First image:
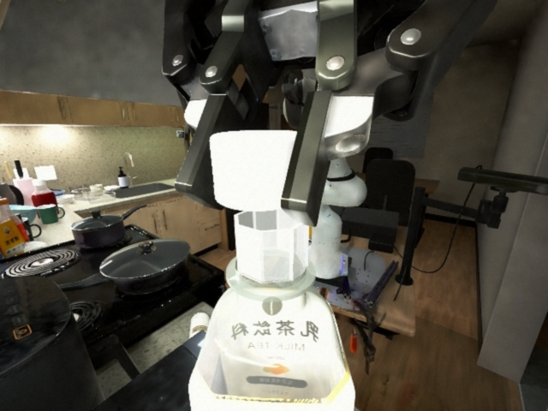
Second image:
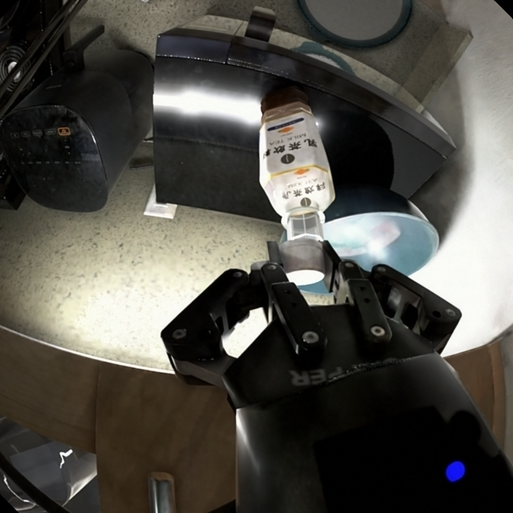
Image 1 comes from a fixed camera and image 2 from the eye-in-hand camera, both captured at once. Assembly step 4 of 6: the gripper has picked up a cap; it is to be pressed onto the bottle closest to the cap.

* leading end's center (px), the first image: (259, 195)
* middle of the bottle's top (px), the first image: (270, 217)
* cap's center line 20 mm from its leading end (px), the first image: (256, 139)
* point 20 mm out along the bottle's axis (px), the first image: (269, 158)
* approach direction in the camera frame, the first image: [0.01, 0.96, 0.30]
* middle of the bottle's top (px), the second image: (306, 244)
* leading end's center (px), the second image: (299, 248)
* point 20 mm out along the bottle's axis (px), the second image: (308, 269)
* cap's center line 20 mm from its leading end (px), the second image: (301, 275)
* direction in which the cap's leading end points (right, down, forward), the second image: [-0.02, -0.92, 0.38]
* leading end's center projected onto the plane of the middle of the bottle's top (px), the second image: (298, 240)
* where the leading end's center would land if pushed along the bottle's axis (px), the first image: (260, 211)
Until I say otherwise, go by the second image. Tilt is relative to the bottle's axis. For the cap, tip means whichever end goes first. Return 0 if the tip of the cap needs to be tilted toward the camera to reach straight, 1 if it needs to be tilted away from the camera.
1
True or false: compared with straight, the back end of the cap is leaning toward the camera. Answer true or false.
false
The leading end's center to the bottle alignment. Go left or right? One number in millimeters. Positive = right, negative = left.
5
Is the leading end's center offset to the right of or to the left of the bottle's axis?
left
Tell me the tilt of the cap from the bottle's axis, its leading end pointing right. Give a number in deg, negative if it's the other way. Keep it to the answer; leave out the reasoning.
-1
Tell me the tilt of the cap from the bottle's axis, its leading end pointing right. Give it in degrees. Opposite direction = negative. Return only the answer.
-1
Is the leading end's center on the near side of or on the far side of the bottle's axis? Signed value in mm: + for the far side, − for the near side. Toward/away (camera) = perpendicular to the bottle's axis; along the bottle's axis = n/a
-5
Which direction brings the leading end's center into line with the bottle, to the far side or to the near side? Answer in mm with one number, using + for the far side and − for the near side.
5
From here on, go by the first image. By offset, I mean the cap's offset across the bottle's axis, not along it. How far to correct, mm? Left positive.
-4 mm
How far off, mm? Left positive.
4 mm
